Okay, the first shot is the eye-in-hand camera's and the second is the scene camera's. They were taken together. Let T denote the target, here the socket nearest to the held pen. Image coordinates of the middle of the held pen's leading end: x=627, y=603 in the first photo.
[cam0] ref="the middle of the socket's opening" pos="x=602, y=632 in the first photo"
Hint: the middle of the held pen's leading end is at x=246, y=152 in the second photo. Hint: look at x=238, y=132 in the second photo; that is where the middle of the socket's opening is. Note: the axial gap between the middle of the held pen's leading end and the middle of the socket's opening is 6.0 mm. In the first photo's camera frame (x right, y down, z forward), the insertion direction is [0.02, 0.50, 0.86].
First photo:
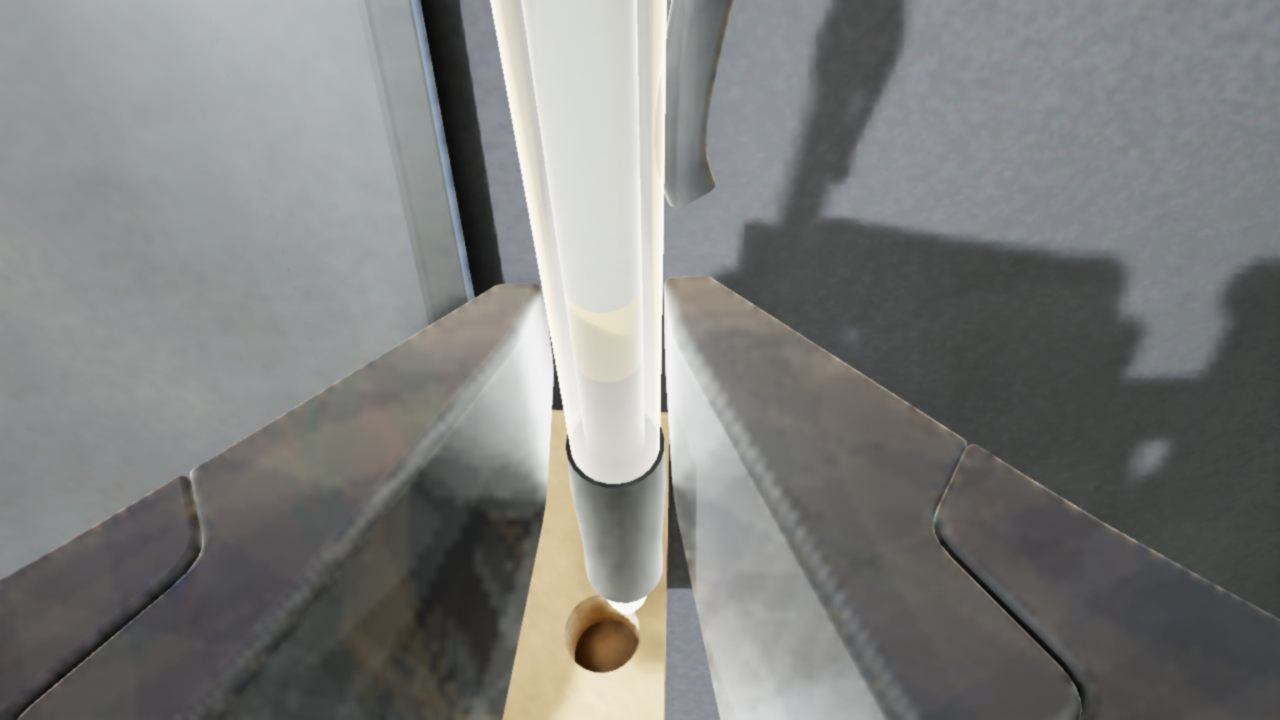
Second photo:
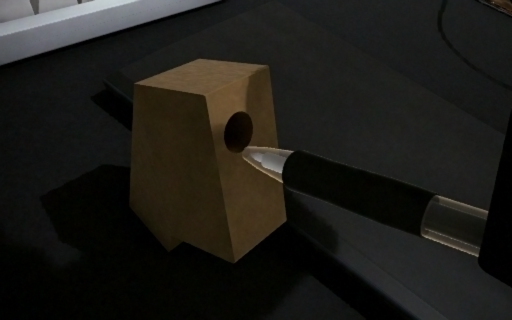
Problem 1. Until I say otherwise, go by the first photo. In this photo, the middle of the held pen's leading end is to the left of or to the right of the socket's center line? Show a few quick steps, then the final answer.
Leading end at x=627, y=603, socket at x=602, y=632
Gap along the axis ≈ 6.0 mm
Pushed straight in, it lands at x=628, y=611
Its miss has a component of 26.0 px to the right
Scale that way ≈ 5.83 px/mm
Offset = 26.0 / 5.83 = 4.5 mm
So: Right
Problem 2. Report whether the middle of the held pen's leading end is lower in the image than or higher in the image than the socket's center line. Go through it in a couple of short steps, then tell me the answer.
Leading end at x=627, y=603, socket at x=602, y=632
Gap along the axis ≈ 6.0 mm
Pushed straight in, it lands at x=628, y=611
Its miss has a component of 20.8 px toward the top of the picture
Scale that way ≈ 6.01 px/mm
Offset = 20.8 / 6.01 = 3.5 mm
So: Higher
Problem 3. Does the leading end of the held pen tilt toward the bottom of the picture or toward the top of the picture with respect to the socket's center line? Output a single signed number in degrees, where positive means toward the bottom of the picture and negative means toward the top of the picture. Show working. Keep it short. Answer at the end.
Leading end at x=627, y=603
50 mm back along its center line: x=615, y=464
If it were straight, that would be at x=614, y=496
The difference has a component of 32.1 px toward the top of the picture
At about 8.33 px/mm, that's 32.1 / 8.33 = 3.9 mm
Its tail end leans asin(3.9 / 50) = 4° that way, so its leading end points toward the bottom of the picture
So: +4
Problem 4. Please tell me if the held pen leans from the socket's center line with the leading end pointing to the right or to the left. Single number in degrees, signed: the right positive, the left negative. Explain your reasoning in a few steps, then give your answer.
Leading end at x=627, y=603
50 mm back along its center line: x=615, y=464
If it were straight, that would be at x=614, y=496
The difference has a component of 1.2 px to the right
At about 8.85 px/mm, that's 1.2 / 8.85 = 0.1 mm
Its tail end leans asin(0.1 / 50) = 0° that way
So: 0
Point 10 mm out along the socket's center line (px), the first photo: x=598, y=619
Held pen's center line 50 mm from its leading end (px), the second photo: x=408, y=208
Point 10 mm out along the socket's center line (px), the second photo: x=264, y=138
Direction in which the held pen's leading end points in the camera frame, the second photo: [-0.77, -0.27, 0.58]
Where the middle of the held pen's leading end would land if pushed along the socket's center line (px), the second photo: x=231, y=148
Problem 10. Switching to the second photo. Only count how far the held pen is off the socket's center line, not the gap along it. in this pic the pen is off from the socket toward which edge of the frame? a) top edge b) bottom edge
b
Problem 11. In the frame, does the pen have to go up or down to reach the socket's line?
It has to go up in the frame.
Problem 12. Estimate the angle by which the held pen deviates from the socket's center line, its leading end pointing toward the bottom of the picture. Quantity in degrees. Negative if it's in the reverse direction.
-4
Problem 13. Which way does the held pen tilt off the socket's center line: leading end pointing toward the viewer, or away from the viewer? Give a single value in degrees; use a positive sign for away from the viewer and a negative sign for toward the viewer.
-2
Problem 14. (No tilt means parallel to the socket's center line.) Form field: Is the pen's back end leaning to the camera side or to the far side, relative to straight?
The back end leans 2° to the far side.
